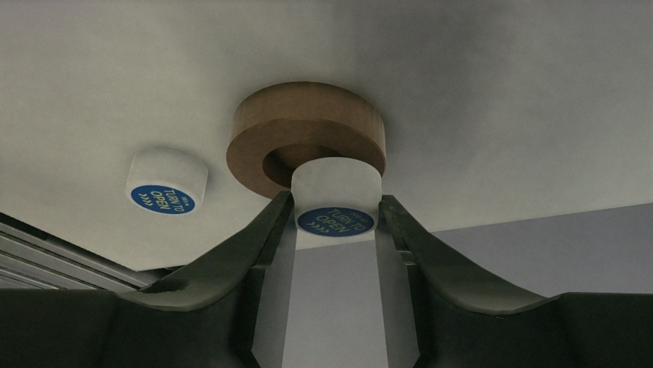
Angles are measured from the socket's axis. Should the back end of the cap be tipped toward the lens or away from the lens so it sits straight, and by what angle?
Toward the lens, 3°
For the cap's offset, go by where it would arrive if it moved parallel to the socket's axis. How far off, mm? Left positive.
-10.6 mm
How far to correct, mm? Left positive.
10.6 mm
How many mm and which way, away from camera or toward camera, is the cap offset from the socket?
3.4 mm toward the camera.
